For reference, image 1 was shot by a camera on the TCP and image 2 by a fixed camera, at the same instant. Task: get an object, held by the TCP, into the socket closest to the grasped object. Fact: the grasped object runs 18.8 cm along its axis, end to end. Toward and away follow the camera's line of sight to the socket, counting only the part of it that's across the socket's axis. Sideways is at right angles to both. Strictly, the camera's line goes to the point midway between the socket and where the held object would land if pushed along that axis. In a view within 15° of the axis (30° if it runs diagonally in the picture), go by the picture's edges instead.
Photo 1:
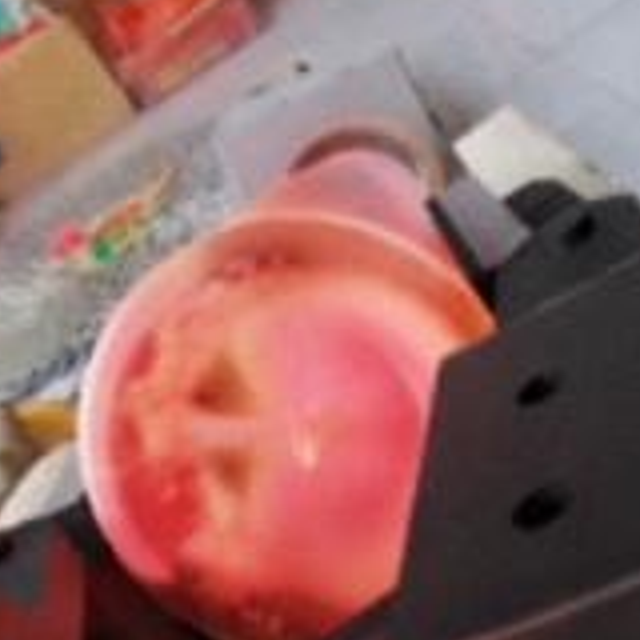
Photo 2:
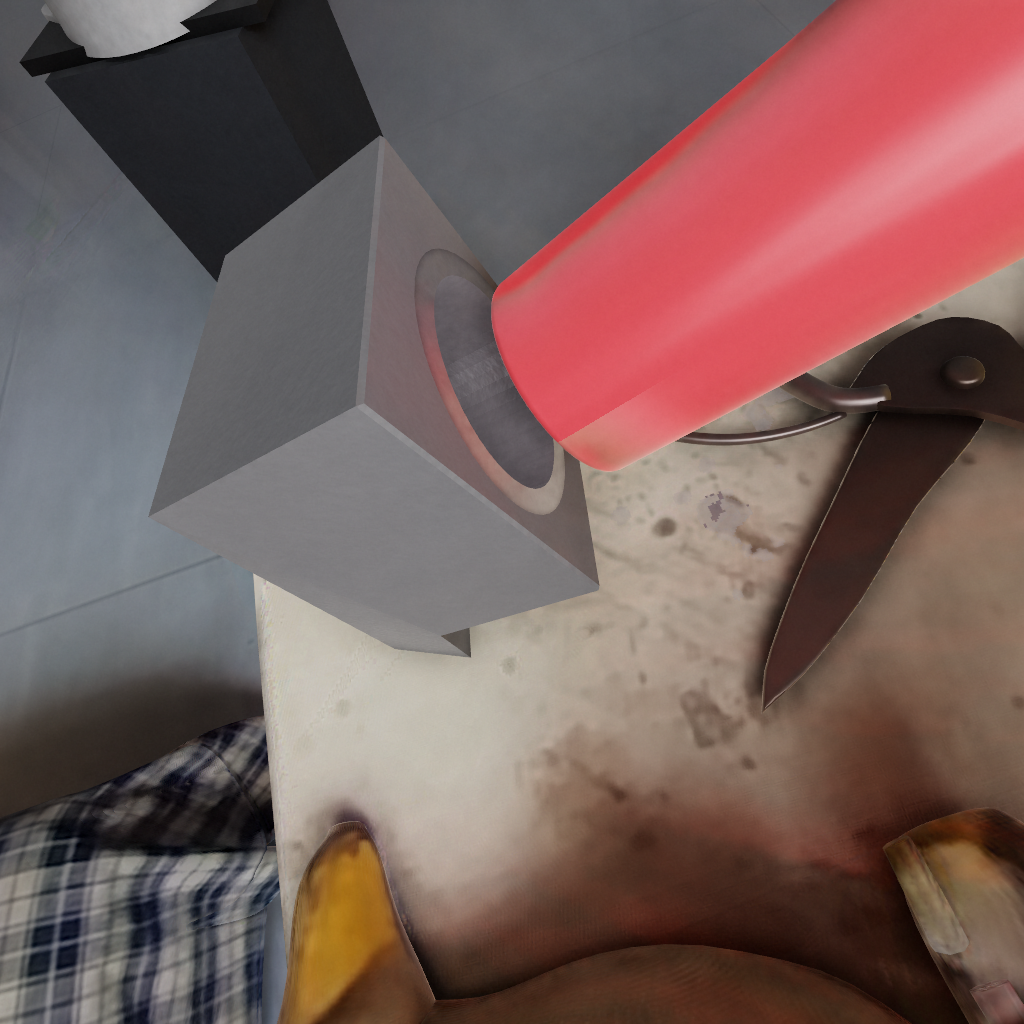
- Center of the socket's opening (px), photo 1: (356, 195)
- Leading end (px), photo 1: (359, 219)
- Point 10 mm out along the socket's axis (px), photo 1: (358, 205)
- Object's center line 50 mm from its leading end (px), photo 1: (354, 240)
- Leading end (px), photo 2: (563, 378)
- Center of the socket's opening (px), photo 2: (502, 382)
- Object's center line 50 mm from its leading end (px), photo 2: (877, 158)
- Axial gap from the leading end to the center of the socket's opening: 9.8 mm
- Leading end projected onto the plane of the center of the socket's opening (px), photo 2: (514, 400)
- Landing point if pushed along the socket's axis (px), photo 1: (357, 209)

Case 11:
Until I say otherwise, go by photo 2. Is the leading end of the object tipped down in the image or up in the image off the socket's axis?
Down

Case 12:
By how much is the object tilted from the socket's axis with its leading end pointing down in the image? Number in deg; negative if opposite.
9

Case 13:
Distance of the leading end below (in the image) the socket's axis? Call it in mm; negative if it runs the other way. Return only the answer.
3.7

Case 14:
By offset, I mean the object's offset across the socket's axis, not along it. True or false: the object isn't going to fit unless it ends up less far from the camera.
True

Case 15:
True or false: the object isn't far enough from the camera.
False

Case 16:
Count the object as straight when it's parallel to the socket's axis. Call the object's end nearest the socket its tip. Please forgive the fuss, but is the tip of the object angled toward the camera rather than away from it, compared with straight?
No

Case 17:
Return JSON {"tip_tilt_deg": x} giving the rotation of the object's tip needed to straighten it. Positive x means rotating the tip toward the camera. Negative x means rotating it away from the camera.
{"tip_tilt_deg": 7}

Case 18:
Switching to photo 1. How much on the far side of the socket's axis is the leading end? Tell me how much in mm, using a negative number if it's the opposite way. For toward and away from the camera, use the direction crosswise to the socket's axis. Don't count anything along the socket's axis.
4.0
